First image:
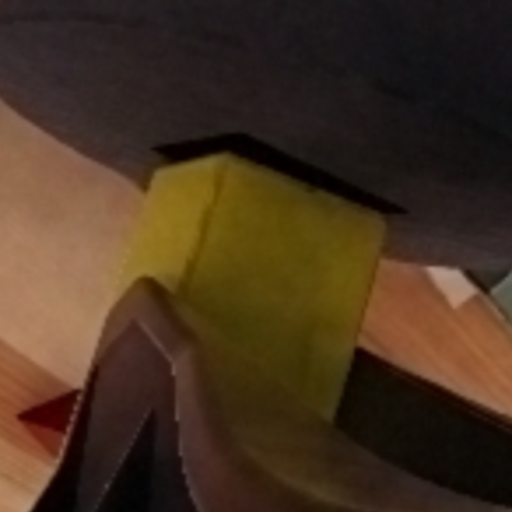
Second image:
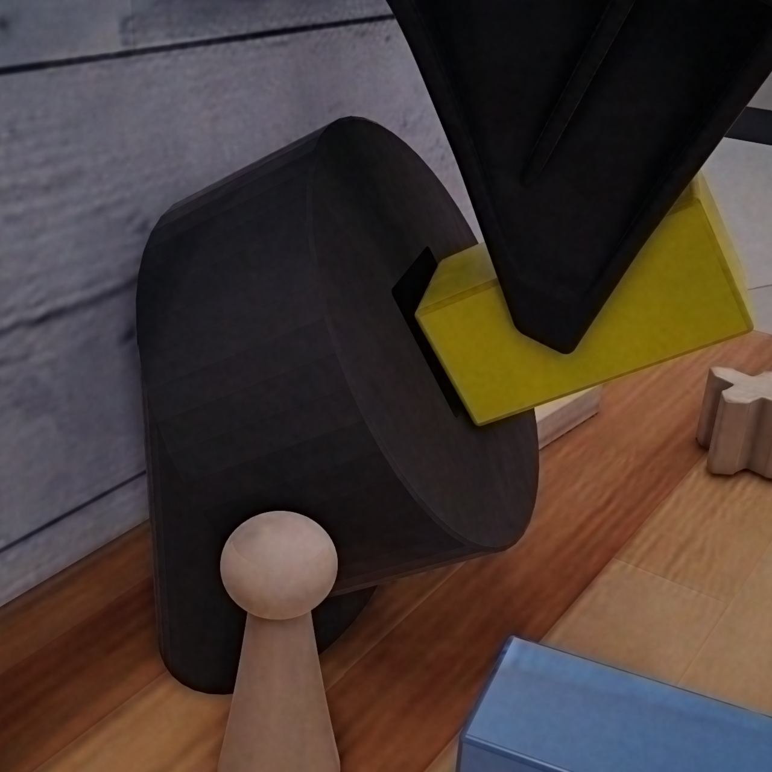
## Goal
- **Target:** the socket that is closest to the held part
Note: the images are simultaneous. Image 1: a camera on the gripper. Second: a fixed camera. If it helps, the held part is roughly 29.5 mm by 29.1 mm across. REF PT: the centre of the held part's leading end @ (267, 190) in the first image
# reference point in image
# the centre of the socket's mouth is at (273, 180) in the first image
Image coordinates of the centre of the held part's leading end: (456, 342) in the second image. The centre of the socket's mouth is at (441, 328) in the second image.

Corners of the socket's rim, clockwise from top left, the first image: (147, 148), (241, 131), (412, 212), (295, 214)
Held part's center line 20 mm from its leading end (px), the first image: (230, 312)
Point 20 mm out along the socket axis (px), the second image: (524, 296)
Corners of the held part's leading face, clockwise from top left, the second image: (437, 259), (494, 365), (475, 430), (411, 314)
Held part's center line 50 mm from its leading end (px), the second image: (675, 257)
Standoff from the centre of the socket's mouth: 0.7 mm
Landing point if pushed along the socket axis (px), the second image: (453, 343)
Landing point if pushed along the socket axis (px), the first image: (268, 186)
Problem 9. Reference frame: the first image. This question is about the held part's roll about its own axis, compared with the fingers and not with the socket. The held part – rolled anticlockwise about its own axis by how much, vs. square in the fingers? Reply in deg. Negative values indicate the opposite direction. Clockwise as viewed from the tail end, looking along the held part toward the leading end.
1
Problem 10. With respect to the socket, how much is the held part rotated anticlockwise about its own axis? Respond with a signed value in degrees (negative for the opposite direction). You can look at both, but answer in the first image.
5
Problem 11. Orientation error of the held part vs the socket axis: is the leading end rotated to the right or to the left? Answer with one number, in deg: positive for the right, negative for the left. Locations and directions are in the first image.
-1
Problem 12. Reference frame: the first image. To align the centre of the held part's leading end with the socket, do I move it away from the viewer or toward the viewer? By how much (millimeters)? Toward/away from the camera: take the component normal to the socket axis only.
Toward, 5.2 mm
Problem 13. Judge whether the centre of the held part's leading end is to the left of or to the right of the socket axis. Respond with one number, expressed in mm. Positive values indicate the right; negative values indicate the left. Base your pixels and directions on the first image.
-0.3
